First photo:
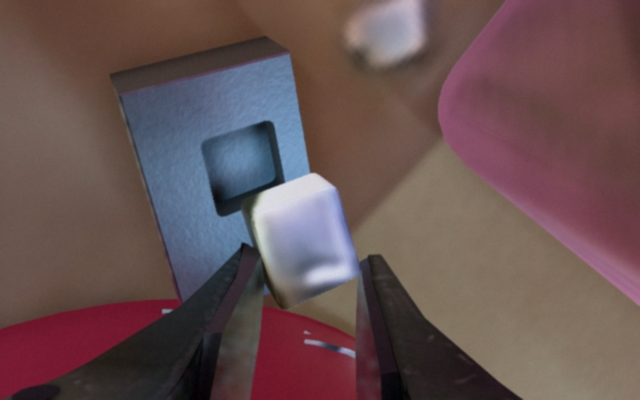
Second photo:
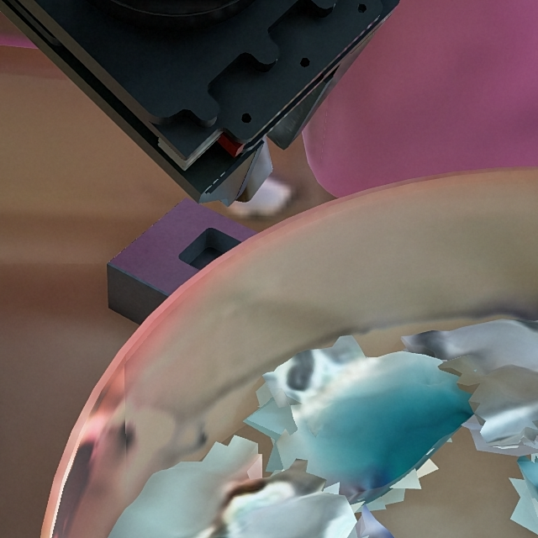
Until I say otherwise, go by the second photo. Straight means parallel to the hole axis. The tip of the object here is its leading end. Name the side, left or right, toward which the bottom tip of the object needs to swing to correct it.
left
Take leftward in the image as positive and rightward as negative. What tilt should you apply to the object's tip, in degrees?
13°
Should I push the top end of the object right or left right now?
Right
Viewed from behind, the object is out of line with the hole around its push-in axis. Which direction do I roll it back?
Clockwise
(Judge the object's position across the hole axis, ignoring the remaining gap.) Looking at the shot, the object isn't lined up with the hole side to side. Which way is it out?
Right
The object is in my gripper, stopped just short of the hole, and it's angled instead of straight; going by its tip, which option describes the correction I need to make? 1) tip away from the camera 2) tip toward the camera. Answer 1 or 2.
1
